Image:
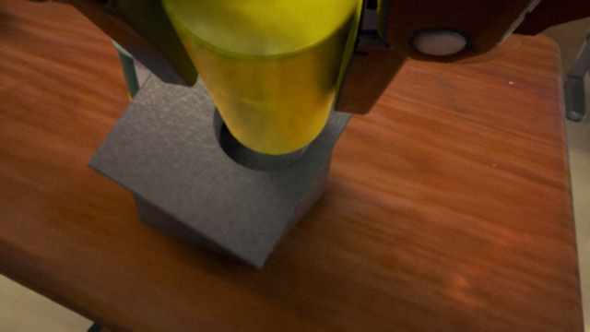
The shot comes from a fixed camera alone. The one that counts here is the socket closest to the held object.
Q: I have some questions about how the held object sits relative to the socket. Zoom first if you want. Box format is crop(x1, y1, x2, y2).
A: crop(150, 0, 420, 270)
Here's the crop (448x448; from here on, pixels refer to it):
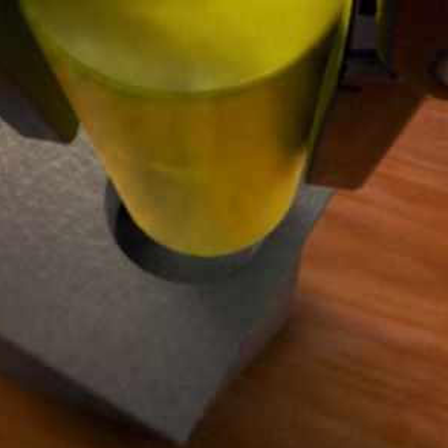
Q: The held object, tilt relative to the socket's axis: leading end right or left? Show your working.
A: Leading end at (208, 169)
30 mm back along its center line: (201, 87)
If it were straight, that would be at (223, 100)
The difference has a component of 22.4 px left
At about 8.25 px/mm, that's 22.4 / 8.25 = 2.7 mm
Its back end leans asin(2.7 / 30) = 5° that way, so its leading end points right
=> Right
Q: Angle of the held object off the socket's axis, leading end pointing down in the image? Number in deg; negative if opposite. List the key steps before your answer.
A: Leading end at (208, 169)
30 mm back along its center line: (201, 87)
If it were straight, that would be at (223, 100)
The difference has a component of 12.6 px up in the image
At about 7.91 px/mm, that's 12.6 / 7.91 = 1.6 mm
Its back end leans asin(1.6 / 30) = 3° that way, so its leading end points down in the image
=> 3
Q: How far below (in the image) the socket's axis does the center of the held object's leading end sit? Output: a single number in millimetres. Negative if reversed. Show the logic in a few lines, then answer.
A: Leading end at (208, 169), socket at (189, 200)
Gap along the axis ≈ 18.0 mm
Pushed straight in, it lands at (202, 195)
Its miss has a component of 4.8 px up in the image
Scale that way ≈ 5.16 px/mm
Offset = 4.8 / 5.16 = 0.9 mm
=> -0.9
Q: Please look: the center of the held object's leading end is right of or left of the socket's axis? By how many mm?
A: 2.5 mm right
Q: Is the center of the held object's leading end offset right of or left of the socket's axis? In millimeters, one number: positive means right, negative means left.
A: 2.5
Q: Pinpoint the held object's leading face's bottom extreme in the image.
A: (207, 257)
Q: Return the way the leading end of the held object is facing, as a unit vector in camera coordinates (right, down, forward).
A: [-0.02, 0.18, 0.98]
